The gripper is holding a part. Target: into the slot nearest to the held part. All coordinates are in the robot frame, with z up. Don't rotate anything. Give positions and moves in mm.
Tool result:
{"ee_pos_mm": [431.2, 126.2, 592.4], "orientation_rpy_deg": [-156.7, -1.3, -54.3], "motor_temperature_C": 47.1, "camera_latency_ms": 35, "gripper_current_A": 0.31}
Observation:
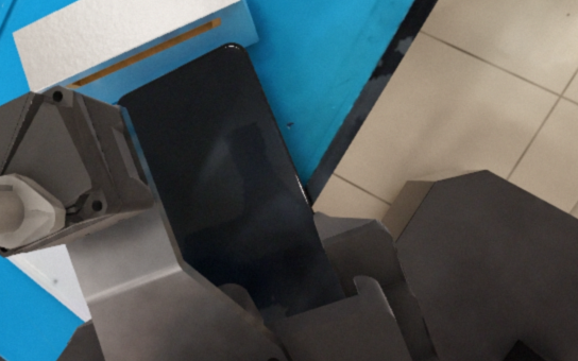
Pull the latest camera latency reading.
35 ms
